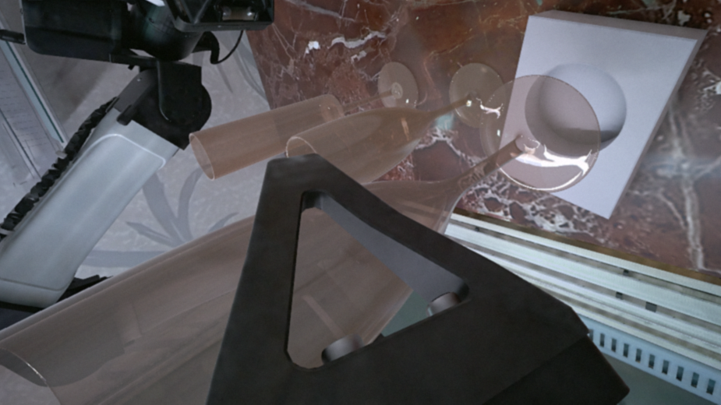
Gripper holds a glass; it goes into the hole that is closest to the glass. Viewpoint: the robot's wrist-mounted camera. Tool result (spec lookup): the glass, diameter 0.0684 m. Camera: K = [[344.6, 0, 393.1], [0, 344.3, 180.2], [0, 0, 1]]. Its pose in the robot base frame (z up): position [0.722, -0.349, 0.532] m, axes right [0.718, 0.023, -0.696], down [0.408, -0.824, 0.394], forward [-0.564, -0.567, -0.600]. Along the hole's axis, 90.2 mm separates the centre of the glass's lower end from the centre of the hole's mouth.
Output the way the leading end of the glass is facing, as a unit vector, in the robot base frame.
[0.01, -0.01, -1.00]

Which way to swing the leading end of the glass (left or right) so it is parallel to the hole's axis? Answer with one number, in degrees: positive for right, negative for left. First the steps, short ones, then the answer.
Leading end at (534, 136)
50 mm back along its center line: (486, 167)
If it were straight, that would be at (487, 169)
The difference has a component of 1.2 px left
At about 1.97 px/mm, that's 1.2 / 1.97 = 0.6 mm
Its tail end leans asin(0.6 / 50) = 1° that way, so its leading end points right
=> -1

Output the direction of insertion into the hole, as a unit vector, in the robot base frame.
[0.00, 0.00, -1.00]

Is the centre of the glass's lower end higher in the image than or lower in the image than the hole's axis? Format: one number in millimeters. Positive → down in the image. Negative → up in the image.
-14.2

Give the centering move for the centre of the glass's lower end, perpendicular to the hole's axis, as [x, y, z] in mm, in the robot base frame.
[-9.6, -14.5, 0.0]

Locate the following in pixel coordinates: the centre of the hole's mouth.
(570, 111)

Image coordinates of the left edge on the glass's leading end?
(482, 119)

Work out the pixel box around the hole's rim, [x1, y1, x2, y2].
[524, 62, 626, 156]

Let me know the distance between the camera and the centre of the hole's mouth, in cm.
30.1 cm

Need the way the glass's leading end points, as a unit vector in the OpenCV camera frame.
[0.70, -0.38, 0.60]

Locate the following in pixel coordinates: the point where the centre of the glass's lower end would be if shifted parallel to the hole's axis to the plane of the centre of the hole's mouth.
(590, 97)

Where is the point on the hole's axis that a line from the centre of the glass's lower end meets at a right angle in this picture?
(513, 152)
